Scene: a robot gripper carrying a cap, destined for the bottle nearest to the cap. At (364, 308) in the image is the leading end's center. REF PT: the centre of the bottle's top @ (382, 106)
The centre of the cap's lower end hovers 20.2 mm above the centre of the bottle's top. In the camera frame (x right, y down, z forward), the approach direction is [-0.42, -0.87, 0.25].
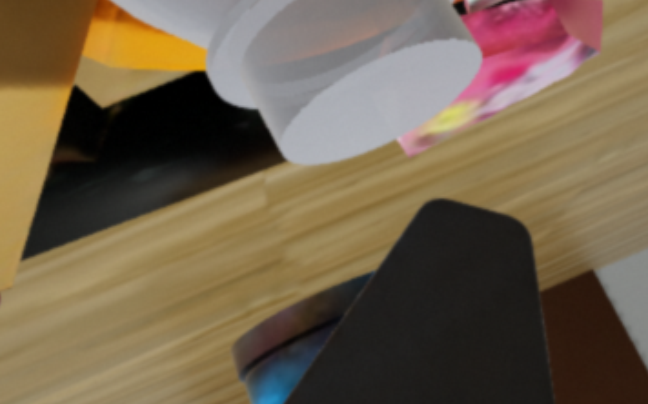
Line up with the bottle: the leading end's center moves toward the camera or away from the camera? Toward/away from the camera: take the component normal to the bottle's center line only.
toward
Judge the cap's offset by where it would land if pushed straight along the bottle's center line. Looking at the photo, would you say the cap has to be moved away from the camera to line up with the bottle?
No
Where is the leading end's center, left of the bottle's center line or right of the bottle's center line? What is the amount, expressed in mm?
12.0 mm left
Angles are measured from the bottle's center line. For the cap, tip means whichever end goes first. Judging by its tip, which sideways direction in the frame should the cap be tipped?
Left
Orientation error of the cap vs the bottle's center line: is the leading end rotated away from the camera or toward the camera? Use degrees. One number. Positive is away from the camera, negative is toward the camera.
1.2
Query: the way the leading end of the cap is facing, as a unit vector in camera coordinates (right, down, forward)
[-0.33, -0.90, 0.27]
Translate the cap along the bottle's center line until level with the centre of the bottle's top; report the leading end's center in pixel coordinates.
(292, 156)
